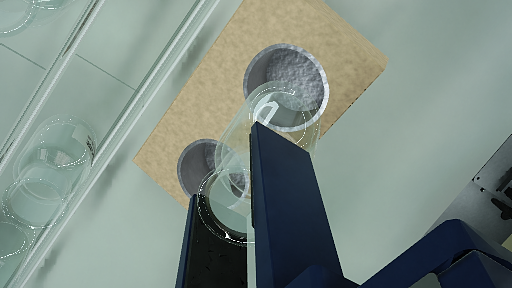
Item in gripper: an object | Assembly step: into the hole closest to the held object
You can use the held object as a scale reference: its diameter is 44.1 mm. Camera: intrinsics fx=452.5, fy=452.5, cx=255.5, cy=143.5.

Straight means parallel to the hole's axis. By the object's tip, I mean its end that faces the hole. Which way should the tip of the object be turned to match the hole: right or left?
Right
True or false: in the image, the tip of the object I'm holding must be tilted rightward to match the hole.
True
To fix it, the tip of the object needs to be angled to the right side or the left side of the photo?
It needs to be angled to the right side.
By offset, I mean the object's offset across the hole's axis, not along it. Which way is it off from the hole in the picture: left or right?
Right
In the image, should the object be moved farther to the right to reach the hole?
No
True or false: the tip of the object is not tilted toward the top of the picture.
False
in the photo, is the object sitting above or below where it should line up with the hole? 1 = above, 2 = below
2
